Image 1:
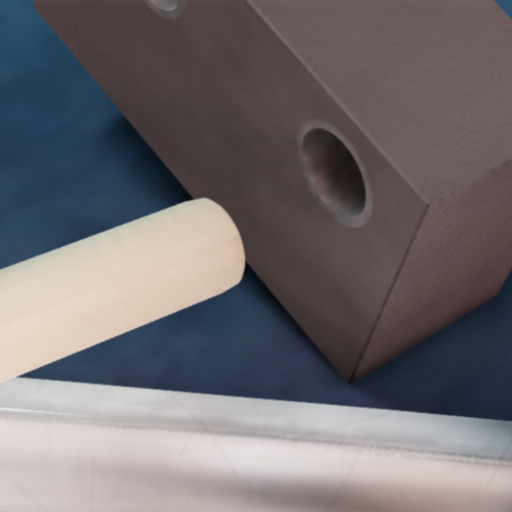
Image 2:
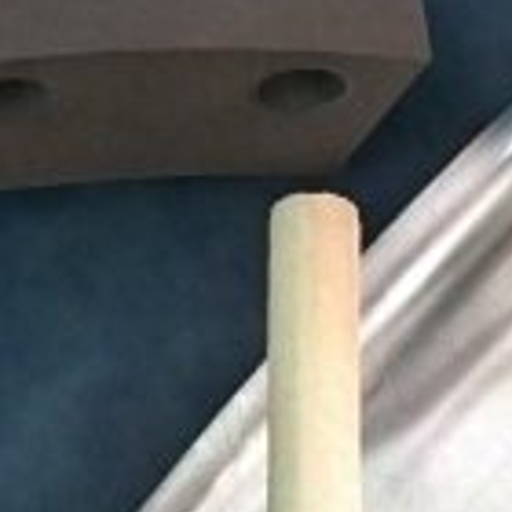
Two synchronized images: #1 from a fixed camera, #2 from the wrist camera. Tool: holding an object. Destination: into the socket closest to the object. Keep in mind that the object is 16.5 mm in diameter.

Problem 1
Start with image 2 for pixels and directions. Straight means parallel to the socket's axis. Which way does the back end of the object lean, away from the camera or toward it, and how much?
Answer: Toward the camera, 3.2 degrees.

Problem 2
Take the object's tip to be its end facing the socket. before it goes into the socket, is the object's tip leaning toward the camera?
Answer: no

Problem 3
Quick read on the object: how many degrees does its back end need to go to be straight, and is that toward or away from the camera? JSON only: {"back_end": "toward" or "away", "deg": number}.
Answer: {"back_end": "away", "deg": 3.2}

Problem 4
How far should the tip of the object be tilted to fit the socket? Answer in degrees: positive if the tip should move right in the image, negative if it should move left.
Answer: -5.0°

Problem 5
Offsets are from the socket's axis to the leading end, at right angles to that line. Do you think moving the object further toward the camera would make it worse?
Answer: No

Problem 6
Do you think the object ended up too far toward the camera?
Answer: No

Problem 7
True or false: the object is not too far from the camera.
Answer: False
